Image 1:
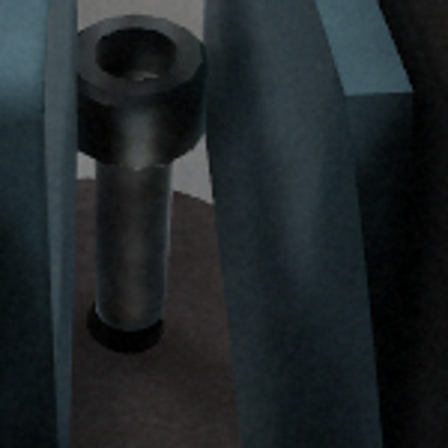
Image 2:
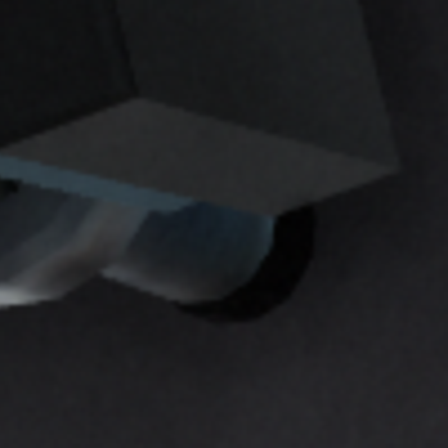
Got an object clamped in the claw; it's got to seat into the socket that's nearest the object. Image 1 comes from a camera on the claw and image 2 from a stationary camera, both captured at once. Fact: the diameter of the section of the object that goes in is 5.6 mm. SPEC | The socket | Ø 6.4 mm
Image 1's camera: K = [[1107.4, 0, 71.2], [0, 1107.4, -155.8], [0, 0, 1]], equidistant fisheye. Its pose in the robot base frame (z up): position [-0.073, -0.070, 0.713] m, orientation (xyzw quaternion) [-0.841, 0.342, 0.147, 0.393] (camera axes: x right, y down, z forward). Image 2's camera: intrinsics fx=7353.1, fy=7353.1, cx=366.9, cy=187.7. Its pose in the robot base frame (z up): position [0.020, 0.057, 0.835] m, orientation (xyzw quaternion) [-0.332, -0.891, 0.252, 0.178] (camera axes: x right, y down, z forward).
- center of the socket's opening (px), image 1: (124, 323)
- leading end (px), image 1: (130, 307)
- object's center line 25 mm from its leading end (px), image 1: (135, 65)
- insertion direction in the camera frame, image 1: [-0.14, 0.88, 0.45]
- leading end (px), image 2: (198, 221)
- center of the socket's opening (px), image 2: (228, 229)
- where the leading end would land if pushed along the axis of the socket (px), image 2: (226, 225)
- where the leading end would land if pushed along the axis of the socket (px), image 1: (125, 325)
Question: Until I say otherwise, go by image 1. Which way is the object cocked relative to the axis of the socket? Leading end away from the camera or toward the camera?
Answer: away
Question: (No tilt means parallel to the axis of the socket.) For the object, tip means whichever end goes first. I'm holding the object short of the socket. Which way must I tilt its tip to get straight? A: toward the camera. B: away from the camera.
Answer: A
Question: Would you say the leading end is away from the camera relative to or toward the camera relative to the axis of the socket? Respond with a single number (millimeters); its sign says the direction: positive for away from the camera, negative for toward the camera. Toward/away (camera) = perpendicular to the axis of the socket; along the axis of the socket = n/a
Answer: 0
